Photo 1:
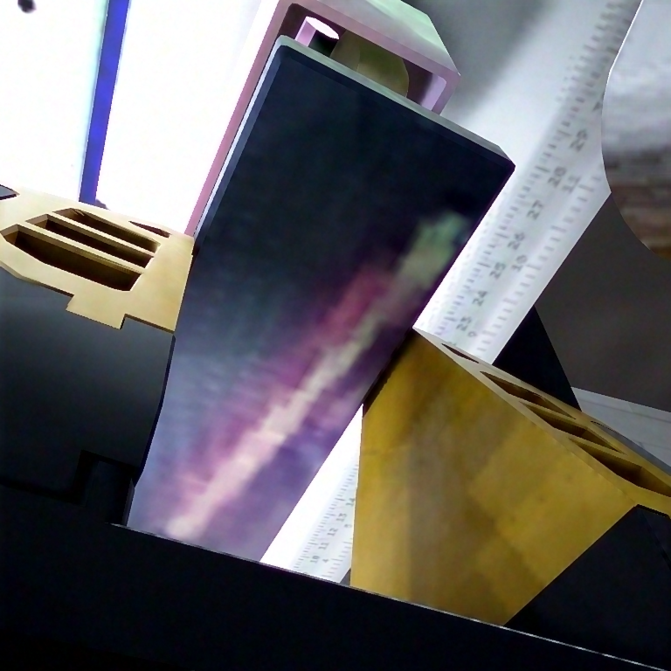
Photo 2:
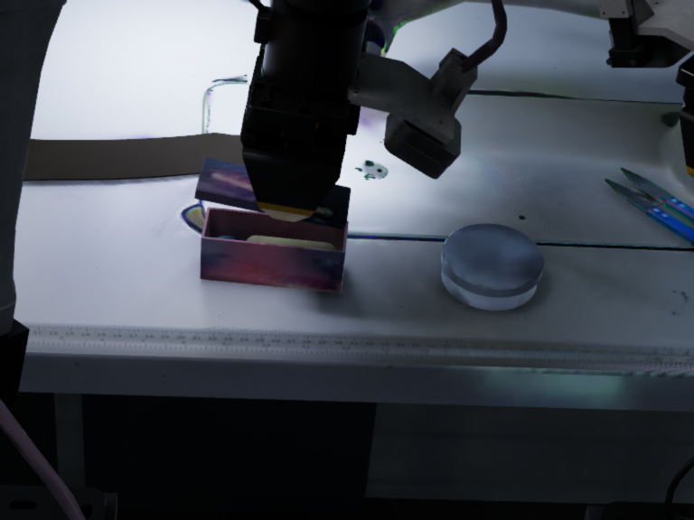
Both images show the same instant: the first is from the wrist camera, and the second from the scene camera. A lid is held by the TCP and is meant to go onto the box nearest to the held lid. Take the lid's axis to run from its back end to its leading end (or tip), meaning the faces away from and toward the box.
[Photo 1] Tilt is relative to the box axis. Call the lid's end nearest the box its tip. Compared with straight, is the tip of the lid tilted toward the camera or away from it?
The tip is tilted 7° away from the camera.

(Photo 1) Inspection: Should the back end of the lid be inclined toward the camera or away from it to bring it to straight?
The back end should be inclined 7° away from the camera.

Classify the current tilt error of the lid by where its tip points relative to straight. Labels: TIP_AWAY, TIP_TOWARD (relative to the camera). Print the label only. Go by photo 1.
TIP_AWAY

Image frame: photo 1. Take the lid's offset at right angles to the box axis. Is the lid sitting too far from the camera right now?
Yes

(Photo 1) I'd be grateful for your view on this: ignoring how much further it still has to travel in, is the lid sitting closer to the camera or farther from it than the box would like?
farther

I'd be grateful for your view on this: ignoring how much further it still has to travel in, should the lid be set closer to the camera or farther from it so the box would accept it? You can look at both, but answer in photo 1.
closer
